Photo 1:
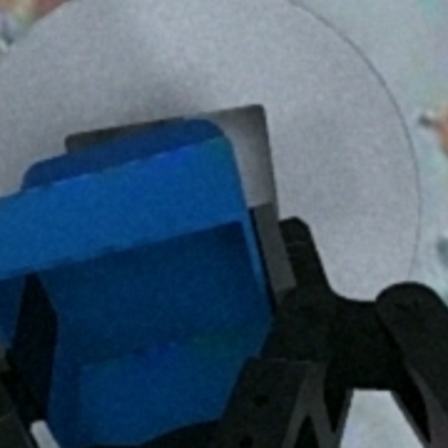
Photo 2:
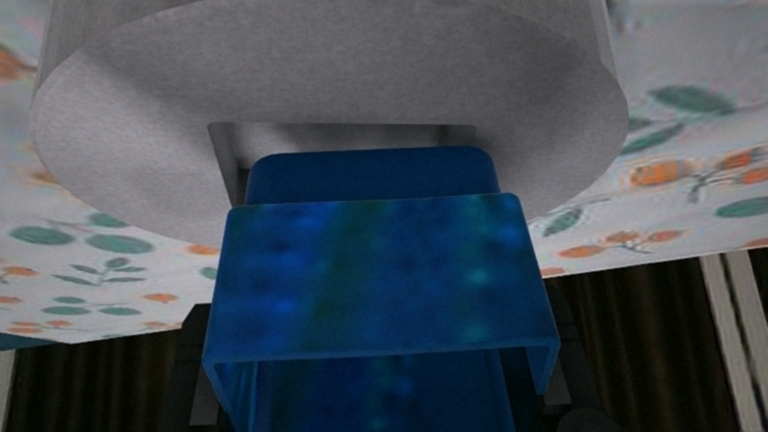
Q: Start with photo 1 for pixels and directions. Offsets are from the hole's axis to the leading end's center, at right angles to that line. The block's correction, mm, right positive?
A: 8.7 mm
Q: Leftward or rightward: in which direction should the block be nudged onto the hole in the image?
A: Rightward
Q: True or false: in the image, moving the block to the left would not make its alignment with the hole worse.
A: False
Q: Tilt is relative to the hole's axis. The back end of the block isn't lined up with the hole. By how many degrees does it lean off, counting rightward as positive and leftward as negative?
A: +6°
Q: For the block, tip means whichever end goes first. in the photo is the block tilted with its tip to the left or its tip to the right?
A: left
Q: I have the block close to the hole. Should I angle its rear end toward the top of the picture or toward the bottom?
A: Top
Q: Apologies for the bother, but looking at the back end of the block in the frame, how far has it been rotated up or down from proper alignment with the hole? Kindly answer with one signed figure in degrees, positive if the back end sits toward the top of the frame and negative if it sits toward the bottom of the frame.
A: -22°
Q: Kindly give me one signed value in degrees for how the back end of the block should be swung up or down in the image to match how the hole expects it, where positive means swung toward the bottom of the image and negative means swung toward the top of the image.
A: -22°
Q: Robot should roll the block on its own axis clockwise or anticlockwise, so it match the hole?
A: clockwise
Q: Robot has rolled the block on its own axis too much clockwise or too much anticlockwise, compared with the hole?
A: anticlockwise
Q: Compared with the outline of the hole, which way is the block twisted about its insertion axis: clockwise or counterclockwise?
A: It's twisted counterclockwise.
